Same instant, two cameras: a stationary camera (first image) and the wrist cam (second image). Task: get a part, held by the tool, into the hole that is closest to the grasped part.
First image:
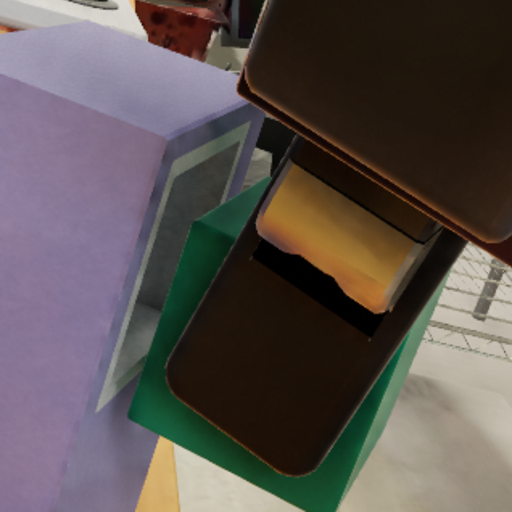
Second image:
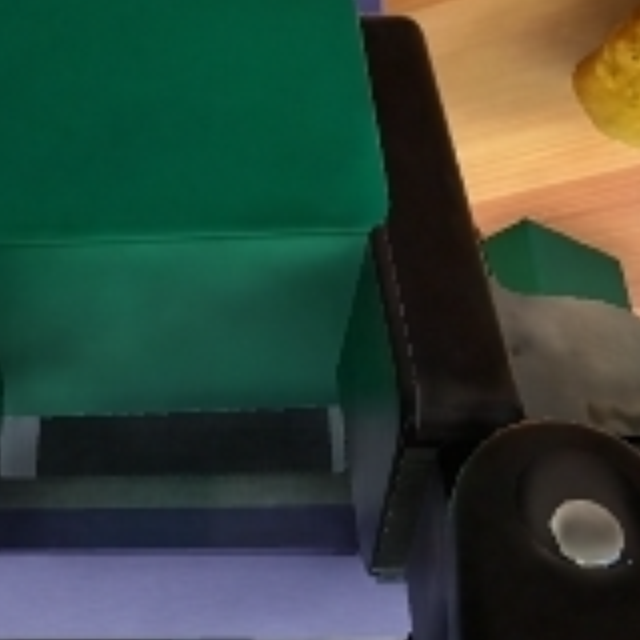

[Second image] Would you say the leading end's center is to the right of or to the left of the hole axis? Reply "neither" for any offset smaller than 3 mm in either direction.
neither
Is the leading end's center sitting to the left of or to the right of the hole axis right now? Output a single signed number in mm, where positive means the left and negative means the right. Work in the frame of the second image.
-0.6
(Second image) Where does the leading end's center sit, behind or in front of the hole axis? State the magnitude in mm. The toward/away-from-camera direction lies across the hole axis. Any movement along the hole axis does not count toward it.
Behind, 3.2 mm
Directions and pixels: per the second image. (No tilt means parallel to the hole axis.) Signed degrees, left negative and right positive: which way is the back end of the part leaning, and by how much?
+3°
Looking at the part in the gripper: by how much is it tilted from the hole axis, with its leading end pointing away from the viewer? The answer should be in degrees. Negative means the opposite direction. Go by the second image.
-1
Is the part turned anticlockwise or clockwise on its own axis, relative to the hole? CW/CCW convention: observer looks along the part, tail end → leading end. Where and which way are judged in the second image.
Anticlockwise
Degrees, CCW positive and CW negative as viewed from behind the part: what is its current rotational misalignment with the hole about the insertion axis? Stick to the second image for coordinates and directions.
2°
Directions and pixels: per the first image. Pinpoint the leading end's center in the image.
(199, 290)
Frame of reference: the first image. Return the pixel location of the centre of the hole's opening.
(178, 256)
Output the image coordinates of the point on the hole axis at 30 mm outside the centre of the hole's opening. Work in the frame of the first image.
(384, 342)
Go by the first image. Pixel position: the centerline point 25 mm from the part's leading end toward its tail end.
(367, 369)
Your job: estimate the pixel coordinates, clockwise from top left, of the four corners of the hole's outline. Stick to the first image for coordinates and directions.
(174, 177), (240, 140), (182, 320), (108, 389)
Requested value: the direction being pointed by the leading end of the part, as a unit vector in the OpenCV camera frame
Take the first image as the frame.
[-0.87, -0.39, 0.29]
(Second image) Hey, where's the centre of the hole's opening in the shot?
(170, 315)
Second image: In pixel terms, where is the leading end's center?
(168, 262)
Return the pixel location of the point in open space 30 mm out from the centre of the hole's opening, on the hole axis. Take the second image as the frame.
(141, 134)
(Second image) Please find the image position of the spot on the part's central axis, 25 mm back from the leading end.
(163, 95)
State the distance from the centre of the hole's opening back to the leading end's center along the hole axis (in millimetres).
4.2 mm
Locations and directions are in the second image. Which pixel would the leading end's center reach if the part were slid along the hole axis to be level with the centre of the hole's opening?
(171, 283)
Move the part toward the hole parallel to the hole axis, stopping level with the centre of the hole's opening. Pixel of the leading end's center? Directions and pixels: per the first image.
(171, 278)
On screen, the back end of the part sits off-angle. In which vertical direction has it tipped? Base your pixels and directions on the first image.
Down
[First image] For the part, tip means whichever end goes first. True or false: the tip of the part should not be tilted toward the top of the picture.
True
